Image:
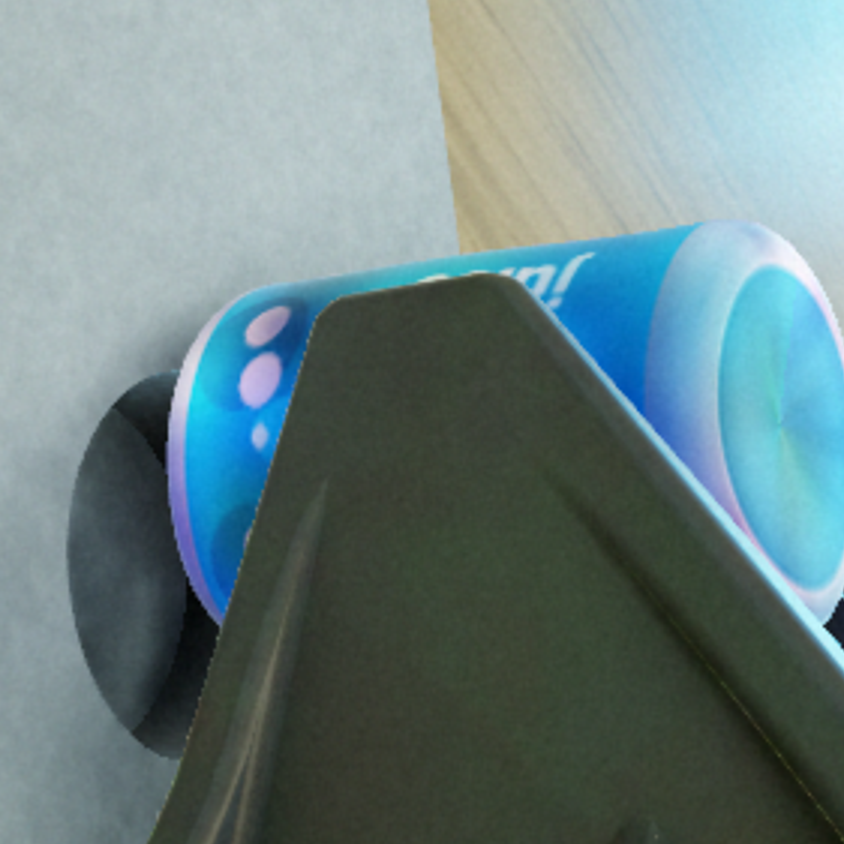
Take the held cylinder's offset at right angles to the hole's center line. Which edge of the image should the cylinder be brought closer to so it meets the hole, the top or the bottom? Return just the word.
bottom
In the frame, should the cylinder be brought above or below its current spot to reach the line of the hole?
Below
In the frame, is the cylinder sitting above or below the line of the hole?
Above
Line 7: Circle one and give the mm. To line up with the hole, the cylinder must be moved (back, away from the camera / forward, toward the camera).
Forward, toward the camera, 2.3 mm
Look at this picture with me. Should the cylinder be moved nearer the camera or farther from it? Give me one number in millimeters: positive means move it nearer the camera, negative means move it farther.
+2.3 mm
